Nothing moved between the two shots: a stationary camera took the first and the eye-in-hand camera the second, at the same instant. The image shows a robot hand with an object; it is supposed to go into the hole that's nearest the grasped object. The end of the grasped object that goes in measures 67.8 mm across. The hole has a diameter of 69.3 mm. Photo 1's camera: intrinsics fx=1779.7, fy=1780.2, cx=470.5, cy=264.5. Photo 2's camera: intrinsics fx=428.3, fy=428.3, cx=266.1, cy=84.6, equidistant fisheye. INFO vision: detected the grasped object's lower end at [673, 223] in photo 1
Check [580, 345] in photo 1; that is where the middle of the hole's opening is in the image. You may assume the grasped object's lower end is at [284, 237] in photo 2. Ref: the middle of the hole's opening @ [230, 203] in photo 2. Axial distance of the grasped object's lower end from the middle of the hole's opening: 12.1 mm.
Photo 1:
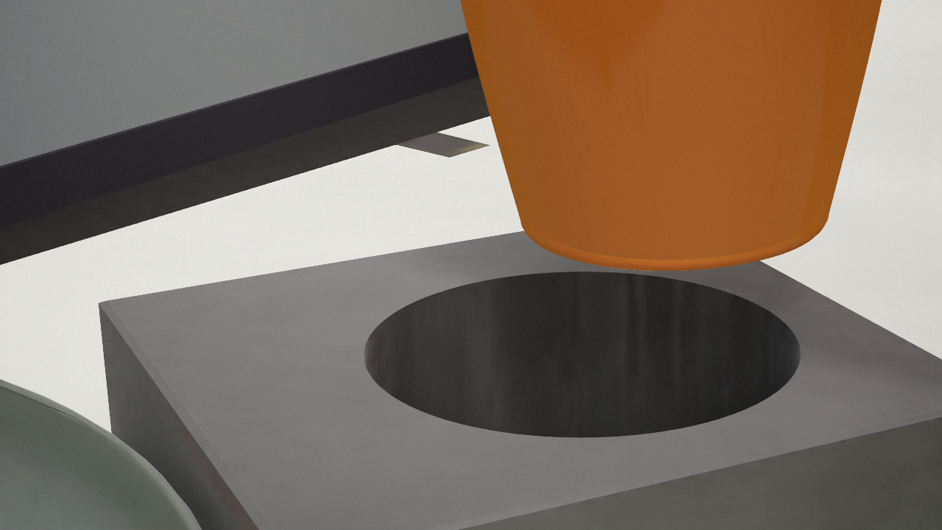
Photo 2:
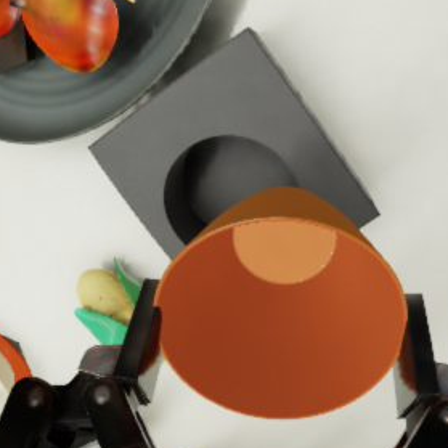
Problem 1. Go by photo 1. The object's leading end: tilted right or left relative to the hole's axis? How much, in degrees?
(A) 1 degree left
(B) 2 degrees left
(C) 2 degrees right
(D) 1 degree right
C
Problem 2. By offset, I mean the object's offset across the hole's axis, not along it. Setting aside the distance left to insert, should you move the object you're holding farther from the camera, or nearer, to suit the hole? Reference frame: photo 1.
Nearer
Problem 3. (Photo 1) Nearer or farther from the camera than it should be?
farther
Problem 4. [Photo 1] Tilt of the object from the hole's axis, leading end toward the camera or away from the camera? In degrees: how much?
0 degrees
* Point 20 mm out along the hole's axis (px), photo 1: [580, 226]
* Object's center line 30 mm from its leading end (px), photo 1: [670, 50]
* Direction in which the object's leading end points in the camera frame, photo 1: [0.05, 0.94, 0.33]
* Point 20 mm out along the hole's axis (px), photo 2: [224, 218]
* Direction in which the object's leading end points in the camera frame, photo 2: [0.06, -0.04, 1.00]
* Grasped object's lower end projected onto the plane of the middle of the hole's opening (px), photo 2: [285, 227]
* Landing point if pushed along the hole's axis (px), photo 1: [672, 290]
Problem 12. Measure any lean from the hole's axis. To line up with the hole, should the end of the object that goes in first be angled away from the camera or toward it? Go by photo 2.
toward
